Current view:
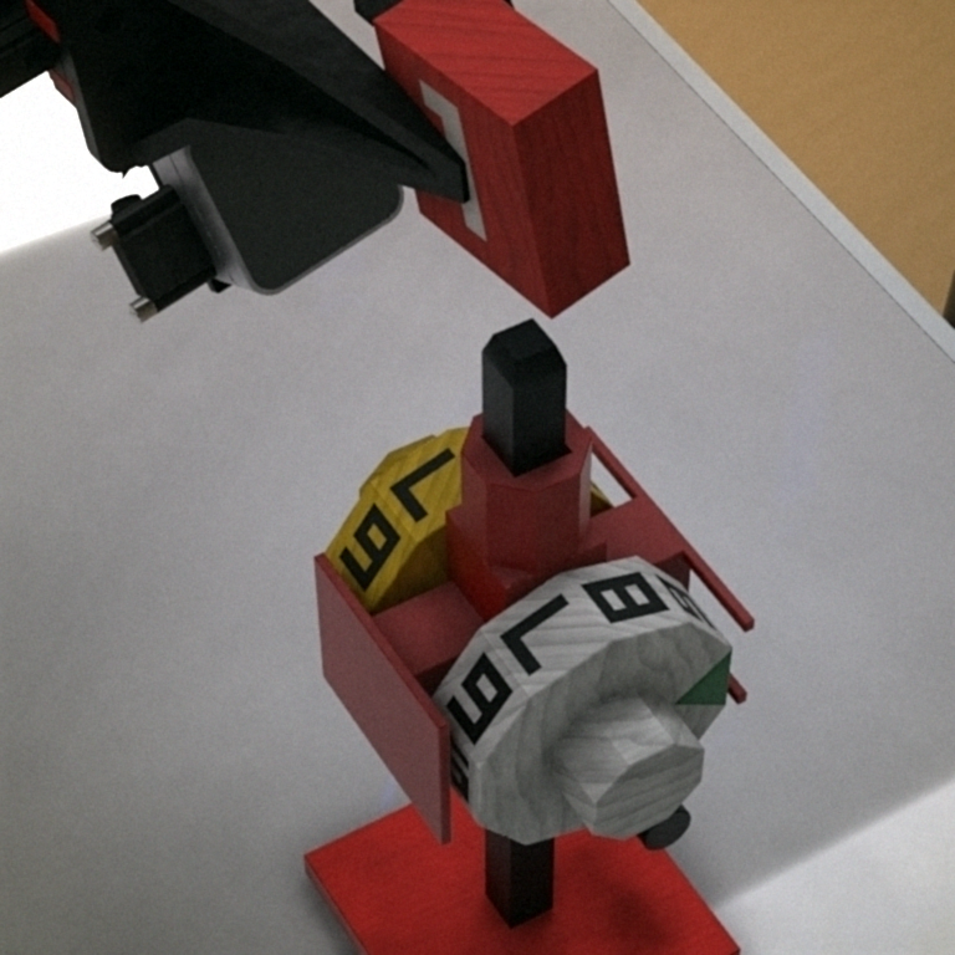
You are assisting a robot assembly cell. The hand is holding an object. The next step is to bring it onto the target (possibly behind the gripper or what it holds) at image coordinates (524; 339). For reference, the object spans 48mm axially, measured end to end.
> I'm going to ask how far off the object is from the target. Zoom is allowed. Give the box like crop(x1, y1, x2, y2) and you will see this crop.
crop(340, 40, 700, 400)
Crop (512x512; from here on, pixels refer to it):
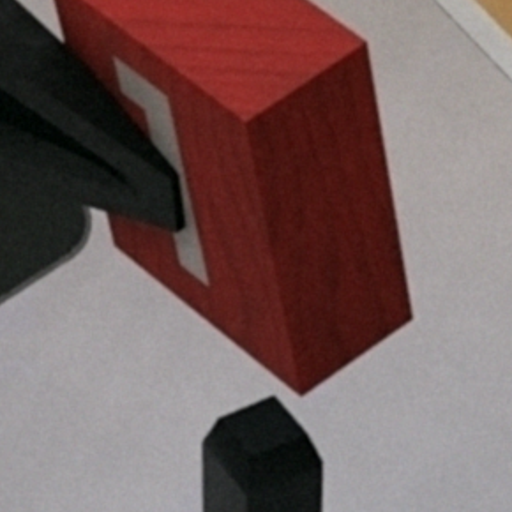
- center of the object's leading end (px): [261, 282]
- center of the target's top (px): [262, 426]
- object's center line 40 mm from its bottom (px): [214, 54]
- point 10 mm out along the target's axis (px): [262, 371]
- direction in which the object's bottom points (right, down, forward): [0.16, 0.63, 0.76]
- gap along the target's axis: 15 mm
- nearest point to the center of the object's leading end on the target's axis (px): [263, 343]
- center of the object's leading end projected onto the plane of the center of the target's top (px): [260, 365]

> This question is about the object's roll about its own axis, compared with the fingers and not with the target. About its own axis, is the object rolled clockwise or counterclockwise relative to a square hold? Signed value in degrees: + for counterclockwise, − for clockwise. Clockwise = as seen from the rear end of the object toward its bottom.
0

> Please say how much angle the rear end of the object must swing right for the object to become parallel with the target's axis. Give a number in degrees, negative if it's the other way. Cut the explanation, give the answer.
+9

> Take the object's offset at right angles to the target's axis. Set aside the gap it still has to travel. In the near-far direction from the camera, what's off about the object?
It's too far from the camera.

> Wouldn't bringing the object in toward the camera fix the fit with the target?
Yes

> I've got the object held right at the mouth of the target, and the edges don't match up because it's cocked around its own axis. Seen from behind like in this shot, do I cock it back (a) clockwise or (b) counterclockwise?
a

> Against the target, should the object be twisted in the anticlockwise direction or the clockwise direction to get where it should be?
clockwise

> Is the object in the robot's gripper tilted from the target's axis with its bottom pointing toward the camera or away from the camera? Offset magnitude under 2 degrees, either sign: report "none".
away

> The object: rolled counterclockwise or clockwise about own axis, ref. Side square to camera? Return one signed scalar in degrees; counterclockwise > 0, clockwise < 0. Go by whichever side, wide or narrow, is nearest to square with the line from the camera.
+30
